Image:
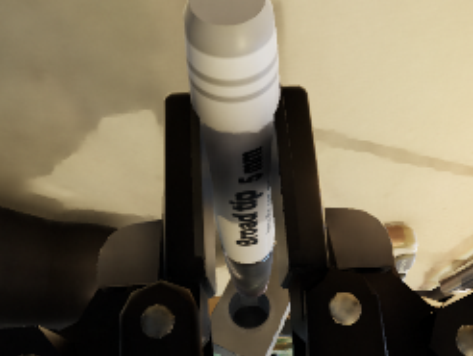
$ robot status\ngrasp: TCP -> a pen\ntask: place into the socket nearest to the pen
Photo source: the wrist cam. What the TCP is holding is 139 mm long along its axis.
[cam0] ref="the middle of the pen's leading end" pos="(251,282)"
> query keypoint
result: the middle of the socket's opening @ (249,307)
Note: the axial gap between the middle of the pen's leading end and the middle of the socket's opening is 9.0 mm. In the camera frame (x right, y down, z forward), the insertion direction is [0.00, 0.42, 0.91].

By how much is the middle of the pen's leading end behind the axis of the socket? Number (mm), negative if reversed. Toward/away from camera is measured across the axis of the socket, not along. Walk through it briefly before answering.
Leading end at (251,282), socket at (249,307)
Gap along the axis ≈ 9.0 mm
Pushed straight in, it lands at (251,288)
Its miss has a component of 18.7 px away from the viewer
Scale that way ≈ 1.97 px/mm
Offset = 18.7 / 1.97 = 9.5 mm
So: 9.5
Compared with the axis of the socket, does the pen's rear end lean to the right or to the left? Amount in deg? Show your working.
Leading end at (251,282)
50 mm back along its center line: (247,241)
If it were straight, that would be at (248,236)
The difference has a component of 1.3 px to the left
At about 2.8 px/mm, that's 1.3 / 2.8 = 0.5 mm
Its rear end leans asin(0.5 / 50) = 1° that way, so its leading end points to the right
So: Left, 1°
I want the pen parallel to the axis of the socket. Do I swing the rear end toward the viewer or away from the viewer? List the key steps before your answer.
Leading end at (251,282)
50 mm back along its center line: (247,241)
If it were straight, that would be at (248,236)
The difference has a component of 4.7 px toward the viewer
At about 2.53 px/mm, that's 4.7 / 2.53 = 1.9 mm
Its rear end leans asin(1.9 / 50) = 2° that way, so its leading end points away from the viewer
So: Away
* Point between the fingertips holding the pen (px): (238,116)
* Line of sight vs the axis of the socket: 16°
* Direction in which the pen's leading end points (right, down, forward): [0.01, 0.39, 0.92]
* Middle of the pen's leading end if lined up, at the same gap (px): (248,302)
